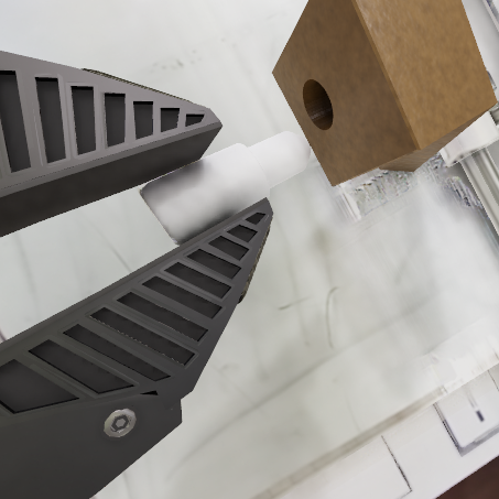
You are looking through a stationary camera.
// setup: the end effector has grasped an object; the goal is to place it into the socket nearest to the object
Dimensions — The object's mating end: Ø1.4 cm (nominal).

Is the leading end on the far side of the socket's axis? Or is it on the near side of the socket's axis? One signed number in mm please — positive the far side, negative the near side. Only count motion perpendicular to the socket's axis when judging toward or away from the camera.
3.9

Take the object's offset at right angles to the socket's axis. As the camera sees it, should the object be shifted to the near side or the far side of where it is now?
the near side
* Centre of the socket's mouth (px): (317, 105)
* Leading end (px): (305, 145)
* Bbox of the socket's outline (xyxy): [302, 79, 333, 130]
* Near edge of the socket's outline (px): (329, 99)
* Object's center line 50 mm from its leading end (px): (163, 215)
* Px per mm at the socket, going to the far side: 1.6
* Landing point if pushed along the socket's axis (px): (323, 136)
